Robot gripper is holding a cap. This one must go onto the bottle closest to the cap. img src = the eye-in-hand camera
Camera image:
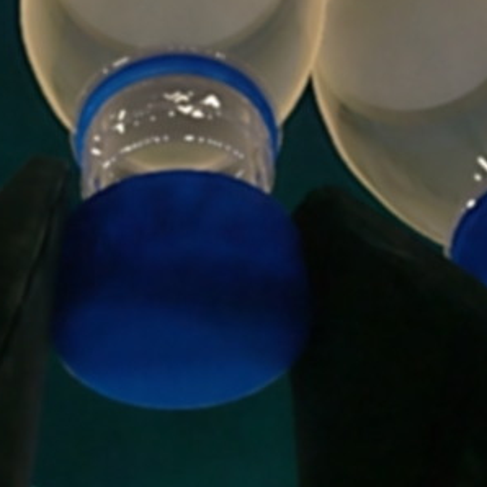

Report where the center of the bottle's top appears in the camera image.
(178, 206)
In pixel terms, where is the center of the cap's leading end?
(177, 262)
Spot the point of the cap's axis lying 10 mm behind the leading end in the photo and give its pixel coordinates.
(180, 326)
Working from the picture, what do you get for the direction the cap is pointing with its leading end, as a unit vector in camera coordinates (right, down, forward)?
[0.00, -0.70, 0.72]
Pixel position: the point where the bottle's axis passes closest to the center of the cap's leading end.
(181, 273)
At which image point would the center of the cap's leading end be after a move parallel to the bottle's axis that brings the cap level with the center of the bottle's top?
(175, 194)
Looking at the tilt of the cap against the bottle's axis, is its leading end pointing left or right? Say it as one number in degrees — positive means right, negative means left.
-1
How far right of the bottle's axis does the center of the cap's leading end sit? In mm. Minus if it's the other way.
-0.4
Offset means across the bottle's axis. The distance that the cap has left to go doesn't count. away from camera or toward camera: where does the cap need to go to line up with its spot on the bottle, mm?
away from camera, 2.1 mm
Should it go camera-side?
No.
